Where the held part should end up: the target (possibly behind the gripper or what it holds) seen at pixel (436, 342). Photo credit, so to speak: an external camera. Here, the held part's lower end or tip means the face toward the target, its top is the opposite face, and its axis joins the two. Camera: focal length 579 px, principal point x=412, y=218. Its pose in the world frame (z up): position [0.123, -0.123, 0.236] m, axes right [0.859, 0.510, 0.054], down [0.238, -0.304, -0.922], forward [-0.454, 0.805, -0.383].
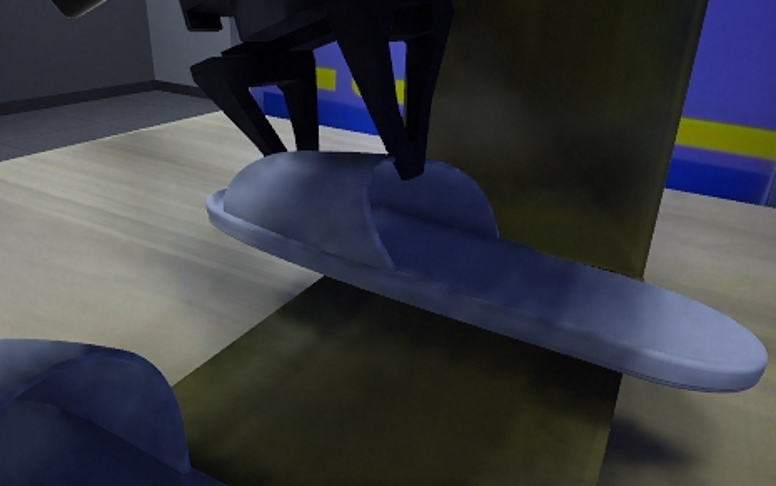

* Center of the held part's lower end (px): x=444, y=273
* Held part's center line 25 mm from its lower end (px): x=454, y=222
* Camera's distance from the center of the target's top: 25.7 cm
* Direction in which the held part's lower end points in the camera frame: [-0.16, 0.96, 0.23]
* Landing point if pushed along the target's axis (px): x=441, y=308
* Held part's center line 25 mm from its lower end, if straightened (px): x=448, y=224
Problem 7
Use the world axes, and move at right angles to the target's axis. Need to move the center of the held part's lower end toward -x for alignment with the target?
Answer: No
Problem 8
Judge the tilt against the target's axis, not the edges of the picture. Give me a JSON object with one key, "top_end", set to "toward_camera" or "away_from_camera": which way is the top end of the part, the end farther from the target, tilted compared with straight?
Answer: {"top_end": "away_from_camera"}
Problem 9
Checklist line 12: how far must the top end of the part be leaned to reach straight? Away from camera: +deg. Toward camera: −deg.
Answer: -10°
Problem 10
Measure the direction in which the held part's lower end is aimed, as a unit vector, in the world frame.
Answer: [-0.01, -0.19, -0.98]
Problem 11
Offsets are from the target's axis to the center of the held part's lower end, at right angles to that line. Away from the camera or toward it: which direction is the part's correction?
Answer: Toward the camera.
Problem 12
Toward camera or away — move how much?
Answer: 28.8 mm toward the camera.
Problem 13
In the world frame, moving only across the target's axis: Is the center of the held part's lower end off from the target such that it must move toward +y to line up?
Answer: No
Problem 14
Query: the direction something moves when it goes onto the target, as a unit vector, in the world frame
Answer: [0.00, 0.00, -1.00]
